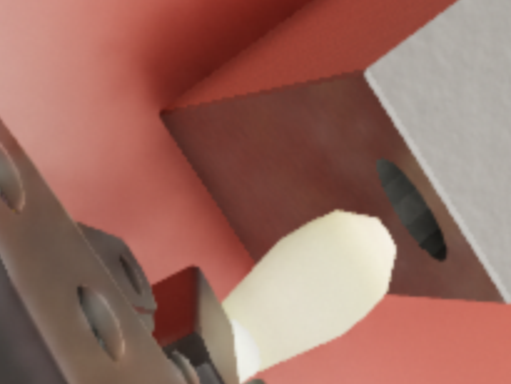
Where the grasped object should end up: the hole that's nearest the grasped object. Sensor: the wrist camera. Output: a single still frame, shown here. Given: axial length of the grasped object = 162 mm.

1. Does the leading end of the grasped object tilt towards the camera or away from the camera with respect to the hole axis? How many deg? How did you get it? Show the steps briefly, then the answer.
Leading end at (384, 235)
10 mm back along its center line: (302, 293)
If it were straight, that would be at (306, 296)
The difference has a component of 1.9 px away from the camera
At about 3.3 px/mm, that's 1.9 / 3.3 = 0.6 mm
Its rear end leans asin(0.6 / 10) = 3° that way, so its leading end points towards the camera
Final answer: towards, 3 degrees
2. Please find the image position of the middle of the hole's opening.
(412, 210)
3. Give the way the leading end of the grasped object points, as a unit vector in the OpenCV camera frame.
[0.81, -0.56, 0.20]
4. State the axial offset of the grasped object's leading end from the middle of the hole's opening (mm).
3.8 mm
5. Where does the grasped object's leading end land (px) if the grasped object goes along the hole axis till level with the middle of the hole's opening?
(413, 212)
